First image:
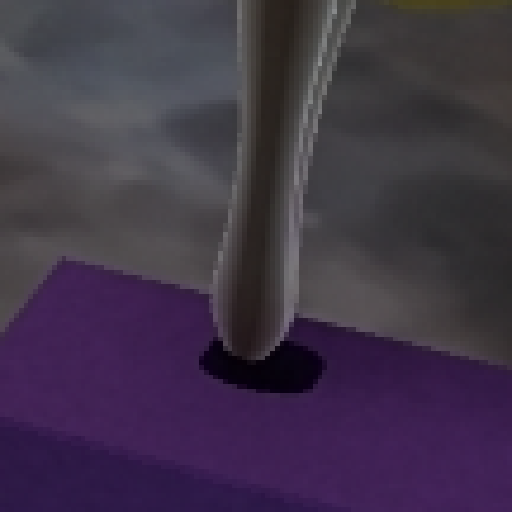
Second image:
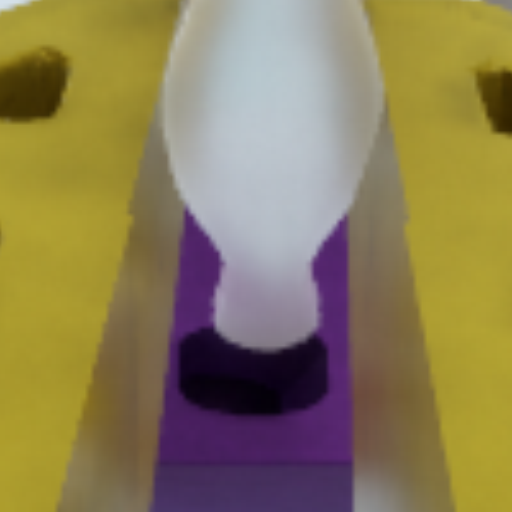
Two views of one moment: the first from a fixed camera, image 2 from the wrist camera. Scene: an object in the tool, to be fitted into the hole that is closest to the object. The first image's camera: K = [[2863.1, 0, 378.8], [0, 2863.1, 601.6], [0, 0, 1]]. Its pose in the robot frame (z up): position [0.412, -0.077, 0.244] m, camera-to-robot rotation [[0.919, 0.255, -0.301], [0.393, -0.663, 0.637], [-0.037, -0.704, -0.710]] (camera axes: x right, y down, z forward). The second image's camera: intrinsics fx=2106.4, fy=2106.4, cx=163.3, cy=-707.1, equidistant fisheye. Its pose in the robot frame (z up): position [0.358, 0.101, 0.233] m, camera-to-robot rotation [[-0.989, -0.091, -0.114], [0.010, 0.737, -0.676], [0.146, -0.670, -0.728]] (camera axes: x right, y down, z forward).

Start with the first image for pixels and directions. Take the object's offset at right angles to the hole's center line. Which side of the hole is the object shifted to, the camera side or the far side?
The camera side, 1.4 mm.

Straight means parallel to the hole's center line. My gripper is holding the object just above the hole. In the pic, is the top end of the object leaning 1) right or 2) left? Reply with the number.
1

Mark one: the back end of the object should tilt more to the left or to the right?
left

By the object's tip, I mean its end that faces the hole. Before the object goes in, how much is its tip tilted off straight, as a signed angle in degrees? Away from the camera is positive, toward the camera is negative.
+5°

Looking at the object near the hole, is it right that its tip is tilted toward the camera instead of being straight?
No
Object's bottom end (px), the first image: (246, 348)
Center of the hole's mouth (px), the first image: (262, 363)
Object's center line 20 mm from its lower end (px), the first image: (276, 143)
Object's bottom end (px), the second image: (266, 332)
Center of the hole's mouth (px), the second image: (253, 369)
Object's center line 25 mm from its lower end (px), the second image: (267, 218)
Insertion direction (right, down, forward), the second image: [-0.15, 0.67, 0.73]
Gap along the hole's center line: 2.8 mm
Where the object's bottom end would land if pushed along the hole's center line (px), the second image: (258, 343)
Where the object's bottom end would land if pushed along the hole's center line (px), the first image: (249, 376)

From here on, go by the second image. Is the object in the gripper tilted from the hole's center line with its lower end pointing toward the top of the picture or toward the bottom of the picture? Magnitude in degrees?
1° up
